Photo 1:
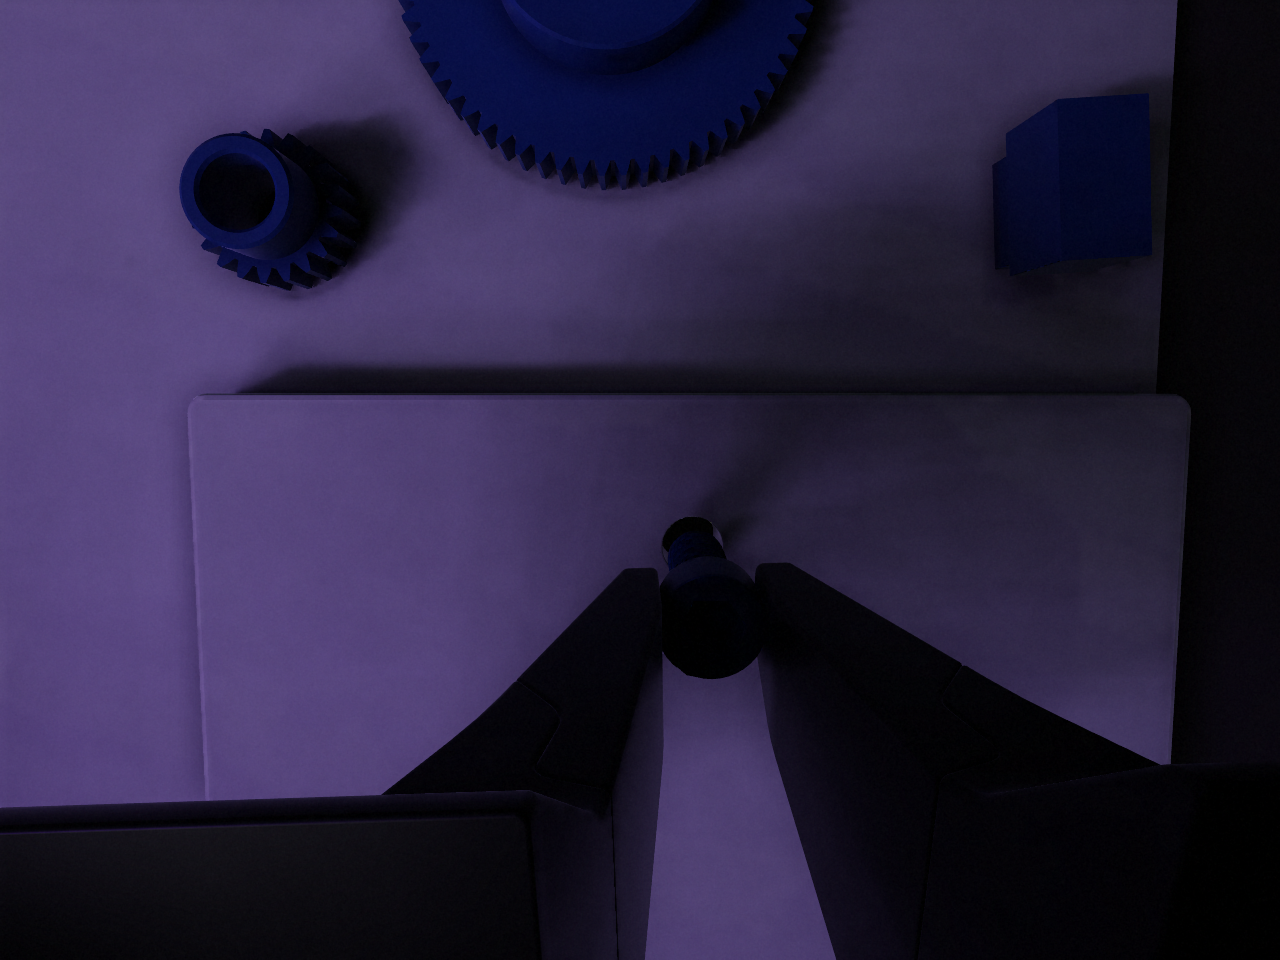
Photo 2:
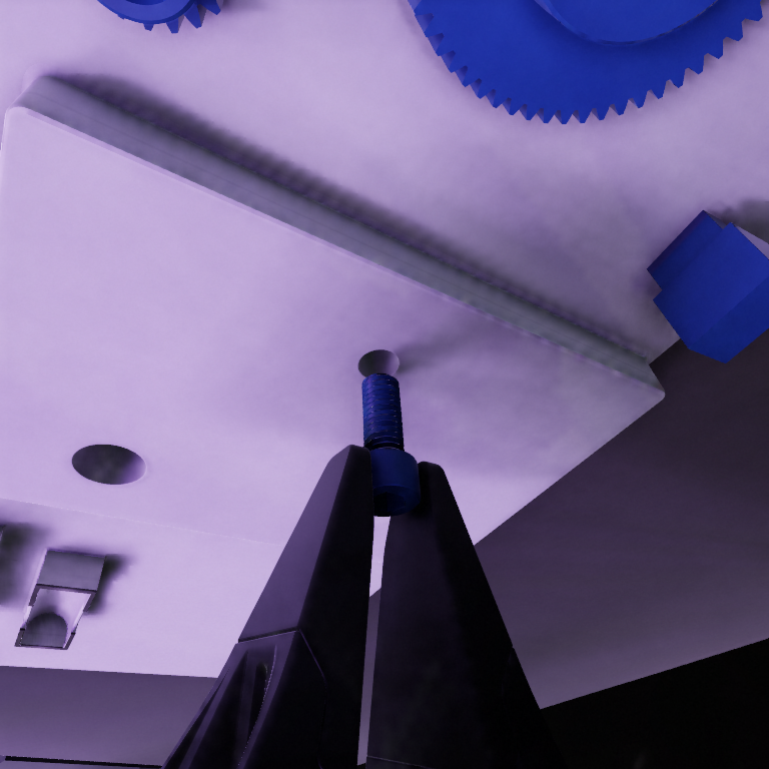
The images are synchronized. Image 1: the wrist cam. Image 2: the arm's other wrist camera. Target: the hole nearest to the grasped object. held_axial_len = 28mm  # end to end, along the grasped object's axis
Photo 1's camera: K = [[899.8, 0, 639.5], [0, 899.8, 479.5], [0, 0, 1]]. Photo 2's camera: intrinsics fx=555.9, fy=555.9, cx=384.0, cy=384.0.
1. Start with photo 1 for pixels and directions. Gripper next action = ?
Swing the grasped object's rear end 6° up in the image, pivoting on its leading end. Shift the grasped object 1 mm up in the image. Then push it straight in.
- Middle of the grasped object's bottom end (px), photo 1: (695, 556)
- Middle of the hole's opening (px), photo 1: (692, 546)
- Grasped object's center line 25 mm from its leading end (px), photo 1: (709, 615)
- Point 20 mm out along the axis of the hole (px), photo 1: (704, 573)
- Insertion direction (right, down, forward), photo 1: [-0.02, -0.10, 1.00]
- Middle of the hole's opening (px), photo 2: (378, 365)
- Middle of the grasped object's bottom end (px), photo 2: (380, 383)
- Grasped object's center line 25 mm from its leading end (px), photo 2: (387, 486)
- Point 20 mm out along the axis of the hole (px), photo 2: (389, 435)
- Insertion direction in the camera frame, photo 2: [-0.11, -0.72, 0.69]
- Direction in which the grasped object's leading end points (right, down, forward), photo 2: [-0.06, -0.77, 0.63]
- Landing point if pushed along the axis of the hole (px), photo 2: (377, 366)
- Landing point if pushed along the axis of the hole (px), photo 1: (692, 550)
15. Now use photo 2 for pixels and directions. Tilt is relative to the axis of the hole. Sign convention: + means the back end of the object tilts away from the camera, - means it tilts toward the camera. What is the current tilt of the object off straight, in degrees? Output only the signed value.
+4
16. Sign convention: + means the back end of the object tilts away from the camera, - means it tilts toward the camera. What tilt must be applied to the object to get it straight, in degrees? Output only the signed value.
-4
